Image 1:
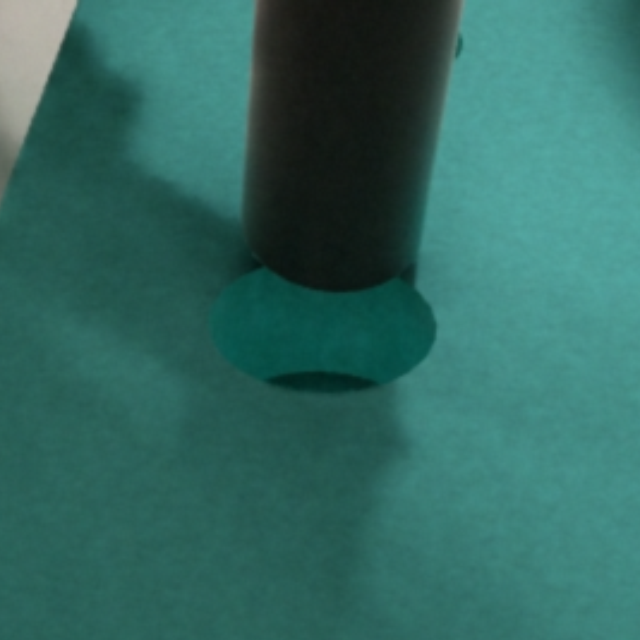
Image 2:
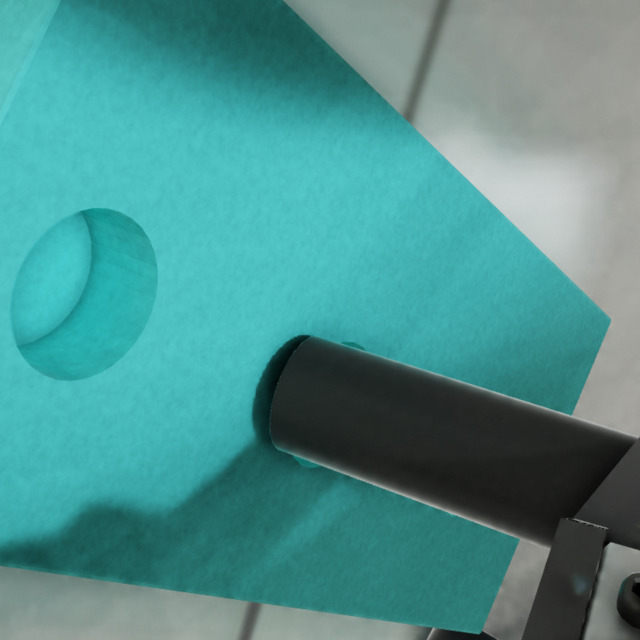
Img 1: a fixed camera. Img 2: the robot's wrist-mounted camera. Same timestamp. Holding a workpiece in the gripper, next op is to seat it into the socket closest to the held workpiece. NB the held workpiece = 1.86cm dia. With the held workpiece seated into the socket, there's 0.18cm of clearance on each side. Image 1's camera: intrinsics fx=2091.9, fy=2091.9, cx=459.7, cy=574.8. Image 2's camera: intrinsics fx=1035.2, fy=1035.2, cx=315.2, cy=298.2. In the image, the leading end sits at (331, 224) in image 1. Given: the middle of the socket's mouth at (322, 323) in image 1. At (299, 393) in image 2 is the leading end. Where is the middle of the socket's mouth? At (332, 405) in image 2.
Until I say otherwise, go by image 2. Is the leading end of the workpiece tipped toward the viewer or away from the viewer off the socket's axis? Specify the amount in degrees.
13.7 degrees toward

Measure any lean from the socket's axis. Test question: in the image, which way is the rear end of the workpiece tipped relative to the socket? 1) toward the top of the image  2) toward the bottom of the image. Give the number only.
1

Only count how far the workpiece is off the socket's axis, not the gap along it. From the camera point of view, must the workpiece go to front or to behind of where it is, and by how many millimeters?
To behind, 14 mm

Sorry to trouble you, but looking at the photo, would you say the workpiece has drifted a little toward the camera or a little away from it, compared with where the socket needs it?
toward

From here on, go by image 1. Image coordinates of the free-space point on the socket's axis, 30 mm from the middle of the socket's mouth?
(330, 46)

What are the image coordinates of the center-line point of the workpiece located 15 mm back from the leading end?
(345, 117)

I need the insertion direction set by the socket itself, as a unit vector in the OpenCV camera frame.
[-0.06, 0.74, 0.67]

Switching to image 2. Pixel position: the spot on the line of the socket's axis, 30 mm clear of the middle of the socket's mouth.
(482, 471)

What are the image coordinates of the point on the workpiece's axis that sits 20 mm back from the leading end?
(416, 433)

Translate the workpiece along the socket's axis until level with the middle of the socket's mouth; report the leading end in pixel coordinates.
(286, 387)

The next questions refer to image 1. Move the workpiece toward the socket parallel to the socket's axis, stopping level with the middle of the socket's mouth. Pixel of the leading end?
(331, 246)

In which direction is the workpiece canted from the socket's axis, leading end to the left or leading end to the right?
Left

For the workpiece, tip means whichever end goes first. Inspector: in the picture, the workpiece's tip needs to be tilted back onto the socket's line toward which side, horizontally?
Right
